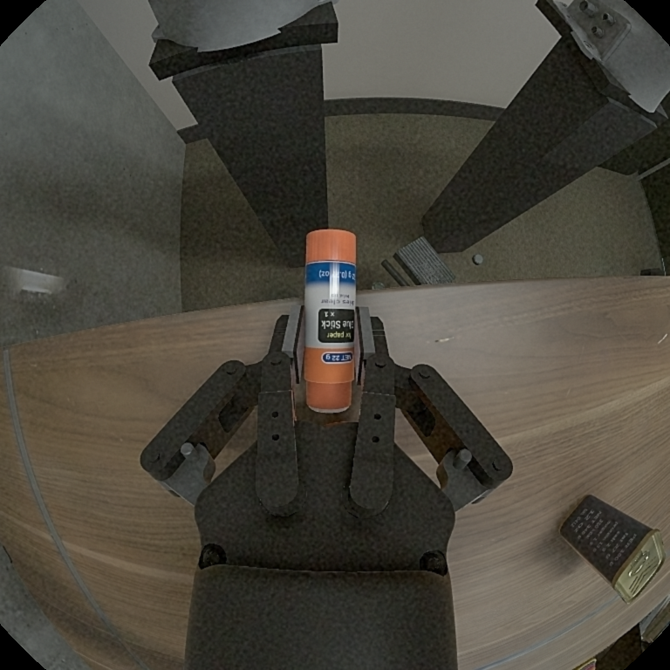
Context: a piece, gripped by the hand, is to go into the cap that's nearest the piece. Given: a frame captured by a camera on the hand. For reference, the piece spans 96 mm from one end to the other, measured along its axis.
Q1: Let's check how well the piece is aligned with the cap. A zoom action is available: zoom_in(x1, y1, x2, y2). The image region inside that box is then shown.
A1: zoom_in(200, 180, 460, 440)
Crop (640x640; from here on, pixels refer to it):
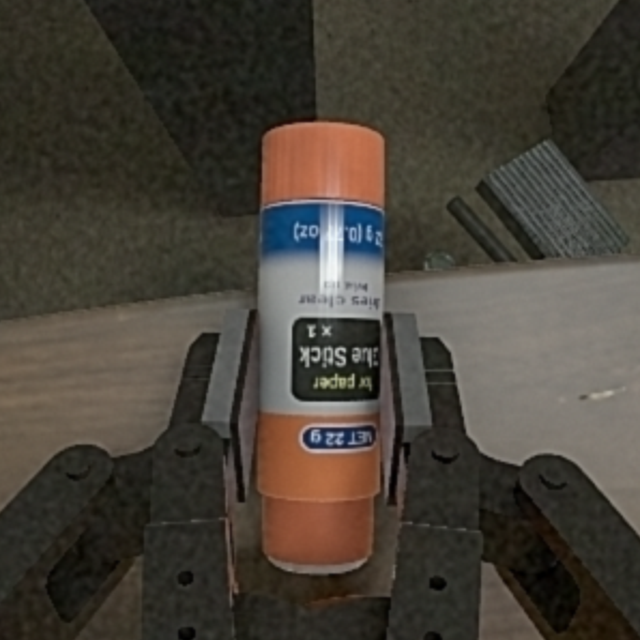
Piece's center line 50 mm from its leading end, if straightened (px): [275, 344]

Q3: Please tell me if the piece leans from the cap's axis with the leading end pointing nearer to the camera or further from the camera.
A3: Further

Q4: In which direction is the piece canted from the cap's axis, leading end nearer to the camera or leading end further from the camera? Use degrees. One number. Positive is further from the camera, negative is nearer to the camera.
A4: 3.8
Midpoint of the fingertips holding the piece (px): [320, 362]
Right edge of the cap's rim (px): [383, 603]

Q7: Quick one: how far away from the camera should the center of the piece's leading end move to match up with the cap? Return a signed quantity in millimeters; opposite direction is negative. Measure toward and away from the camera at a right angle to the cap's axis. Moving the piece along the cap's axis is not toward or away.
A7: 0.2
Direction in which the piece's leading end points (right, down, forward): [-0.01, 1.00, 0.05]

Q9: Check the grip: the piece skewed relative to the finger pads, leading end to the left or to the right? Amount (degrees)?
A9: Right, 0.4 deg
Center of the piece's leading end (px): [317, 560]
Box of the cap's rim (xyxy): [277, 596, 383, 634]
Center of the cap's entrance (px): [330, 614]
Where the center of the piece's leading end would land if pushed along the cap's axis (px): [328, 615]

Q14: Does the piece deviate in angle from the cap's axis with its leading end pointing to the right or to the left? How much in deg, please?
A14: Left, 11.3 deg

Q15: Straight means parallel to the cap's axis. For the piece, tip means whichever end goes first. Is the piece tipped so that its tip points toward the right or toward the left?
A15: Its tip points toward the left.
